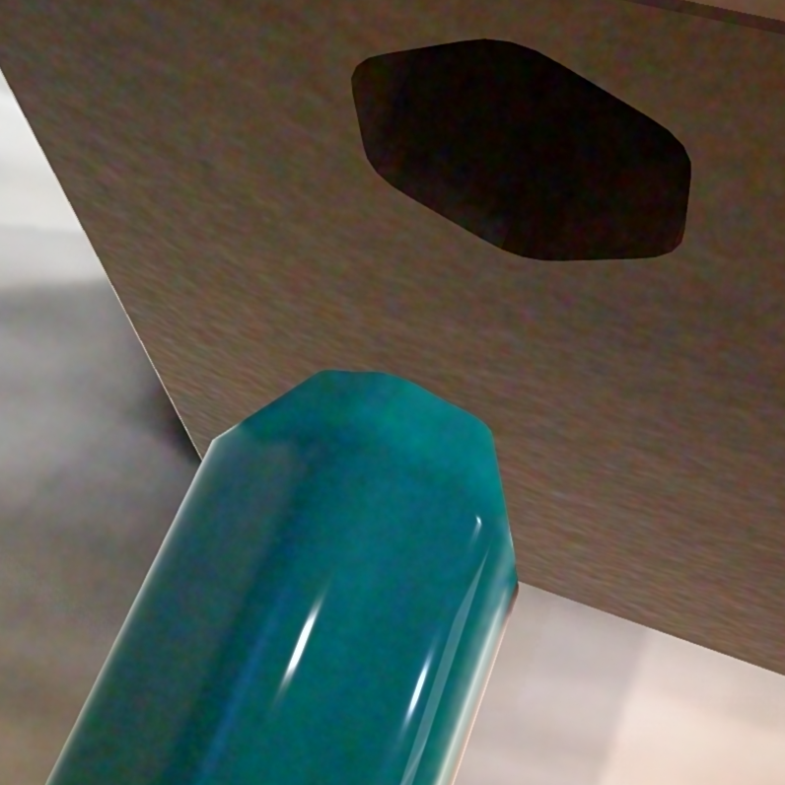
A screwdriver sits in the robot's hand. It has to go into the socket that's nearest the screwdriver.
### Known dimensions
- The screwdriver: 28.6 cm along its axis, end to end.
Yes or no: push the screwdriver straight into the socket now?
Yes. It's lined up and straight, so guide it straight in.
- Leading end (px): (411,404)
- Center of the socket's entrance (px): (516,160)
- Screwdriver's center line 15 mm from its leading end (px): (320,626)
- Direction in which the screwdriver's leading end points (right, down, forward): [0.39, -0.83, 0.41]
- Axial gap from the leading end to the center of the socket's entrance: 19.6 mm
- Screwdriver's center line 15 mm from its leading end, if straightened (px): (318,623)
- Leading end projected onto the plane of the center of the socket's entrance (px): (515,159)
